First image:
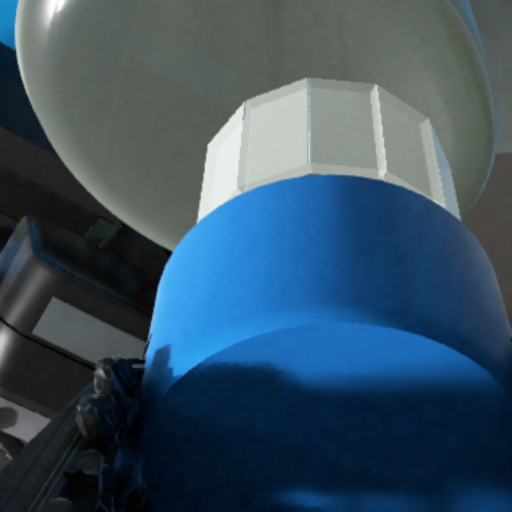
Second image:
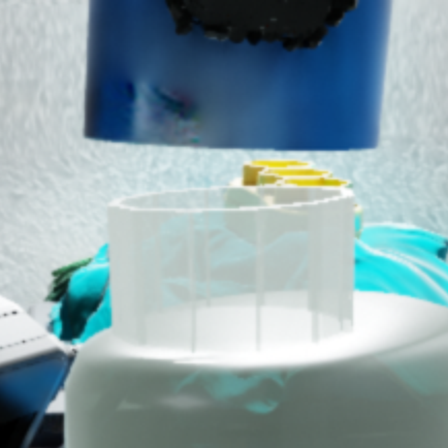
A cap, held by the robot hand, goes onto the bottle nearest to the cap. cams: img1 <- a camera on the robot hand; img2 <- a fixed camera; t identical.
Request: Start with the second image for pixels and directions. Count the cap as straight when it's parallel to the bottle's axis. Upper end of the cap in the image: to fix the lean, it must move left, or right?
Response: left
